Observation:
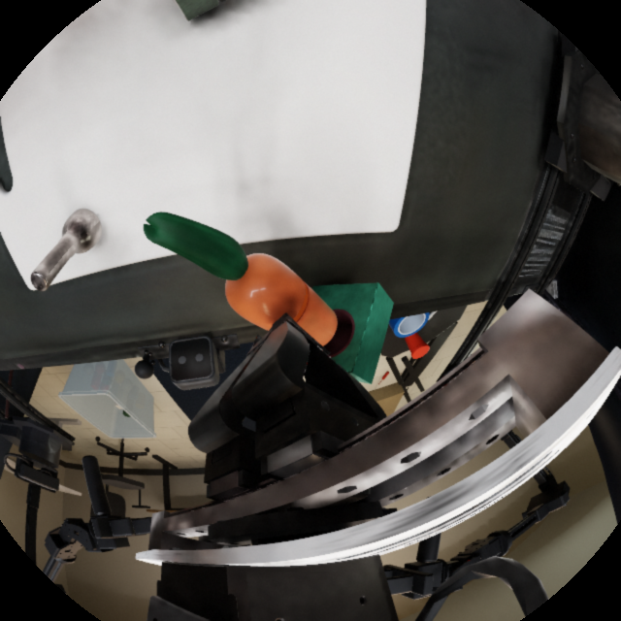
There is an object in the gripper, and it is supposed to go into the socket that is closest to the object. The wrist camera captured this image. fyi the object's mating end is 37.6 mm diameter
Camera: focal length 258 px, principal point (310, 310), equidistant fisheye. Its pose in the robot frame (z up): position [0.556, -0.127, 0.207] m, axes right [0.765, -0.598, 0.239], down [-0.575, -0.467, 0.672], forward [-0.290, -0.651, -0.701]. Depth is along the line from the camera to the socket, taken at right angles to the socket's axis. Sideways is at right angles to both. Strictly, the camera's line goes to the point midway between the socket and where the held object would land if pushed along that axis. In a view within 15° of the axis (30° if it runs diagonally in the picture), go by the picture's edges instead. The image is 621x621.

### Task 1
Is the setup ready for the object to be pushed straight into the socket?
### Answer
No. Swing the object's tail end 5 deg away from the camera, pivoting on its leading end. Shift the object 3 mm up in the image and 2 mm away from the camera. Then push it straight in.
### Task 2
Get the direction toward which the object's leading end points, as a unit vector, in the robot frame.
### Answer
[-0.02, -1.00, -0.09]
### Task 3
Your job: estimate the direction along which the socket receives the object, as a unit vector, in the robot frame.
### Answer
[0.00, -1.00, 0.00]
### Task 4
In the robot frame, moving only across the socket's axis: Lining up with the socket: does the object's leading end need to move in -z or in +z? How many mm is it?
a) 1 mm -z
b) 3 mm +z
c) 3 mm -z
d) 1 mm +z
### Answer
c
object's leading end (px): (317, 327)
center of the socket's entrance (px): (330, 332)
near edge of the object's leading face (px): (332, 338)
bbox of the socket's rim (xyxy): [310, 311, 352, 355]
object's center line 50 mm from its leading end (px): (271, 296)
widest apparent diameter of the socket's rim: 49 px
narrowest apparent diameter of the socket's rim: 37 px
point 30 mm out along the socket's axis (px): (307, 315)
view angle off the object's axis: 41 deg
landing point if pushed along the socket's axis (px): (330, 337)
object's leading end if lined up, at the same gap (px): (317, 323)
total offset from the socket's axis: 4 mm
